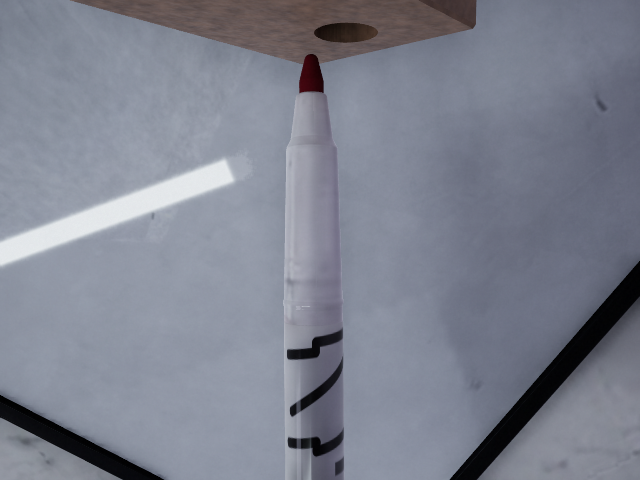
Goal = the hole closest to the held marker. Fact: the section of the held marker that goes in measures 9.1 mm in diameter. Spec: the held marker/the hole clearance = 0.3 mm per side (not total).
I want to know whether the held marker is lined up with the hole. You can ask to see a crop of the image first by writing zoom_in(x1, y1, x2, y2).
zoom_in(150, 0, 500, 350)
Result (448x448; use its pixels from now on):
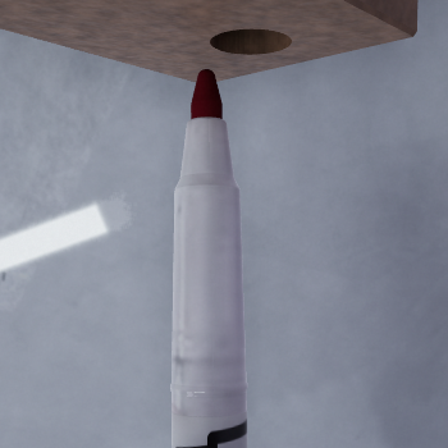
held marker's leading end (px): (206, 70)
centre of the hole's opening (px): (250, 42)
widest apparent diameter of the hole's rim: 82 px
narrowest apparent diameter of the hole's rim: 26 px
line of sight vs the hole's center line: 73°
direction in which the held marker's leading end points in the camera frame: [-0.01, -1.00, -0.01]
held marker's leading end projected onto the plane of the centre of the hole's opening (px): (206, 46)
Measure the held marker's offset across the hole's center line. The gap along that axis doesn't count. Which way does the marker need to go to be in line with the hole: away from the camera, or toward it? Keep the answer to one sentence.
It needs to go toward the camera.
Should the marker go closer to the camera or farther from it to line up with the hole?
Closer
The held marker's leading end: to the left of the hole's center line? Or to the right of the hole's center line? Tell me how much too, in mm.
5.3 mm left
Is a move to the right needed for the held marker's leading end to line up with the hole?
yes
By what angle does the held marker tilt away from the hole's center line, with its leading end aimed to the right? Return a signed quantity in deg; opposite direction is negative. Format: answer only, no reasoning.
-1
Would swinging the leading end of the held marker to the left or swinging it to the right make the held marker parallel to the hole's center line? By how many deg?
1° right
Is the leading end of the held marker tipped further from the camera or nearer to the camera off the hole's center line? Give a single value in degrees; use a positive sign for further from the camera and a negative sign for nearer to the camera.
4
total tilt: 4°
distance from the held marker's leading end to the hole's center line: 5.6 mm
